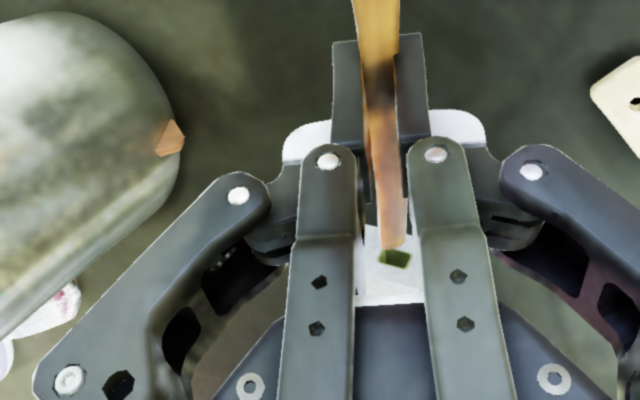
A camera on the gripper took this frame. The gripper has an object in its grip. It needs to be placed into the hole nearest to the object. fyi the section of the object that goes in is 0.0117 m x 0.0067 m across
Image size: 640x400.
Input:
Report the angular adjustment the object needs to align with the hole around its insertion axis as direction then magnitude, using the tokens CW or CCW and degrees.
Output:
CW 34

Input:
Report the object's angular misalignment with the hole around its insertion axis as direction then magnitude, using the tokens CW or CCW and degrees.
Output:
CCW 34

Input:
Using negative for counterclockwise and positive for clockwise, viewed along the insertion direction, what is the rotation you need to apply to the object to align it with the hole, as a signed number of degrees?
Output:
+34°

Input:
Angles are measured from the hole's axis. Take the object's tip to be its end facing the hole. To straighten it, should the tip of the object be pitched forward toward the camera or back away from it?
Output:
The tip should be pitched forward toward the camera.

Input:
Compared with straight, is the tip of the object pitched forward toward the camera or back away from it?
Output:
The tip is pitched back away from the camera.

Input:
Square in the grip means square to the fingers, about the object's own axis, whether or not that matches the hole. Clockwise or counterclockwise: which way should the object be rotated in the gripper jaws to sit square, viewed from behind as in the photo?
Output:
Clockwise

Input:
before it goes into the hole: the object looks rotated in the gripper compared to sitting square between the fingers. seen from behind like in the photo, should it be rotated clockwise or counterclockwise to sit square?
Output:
clockwise
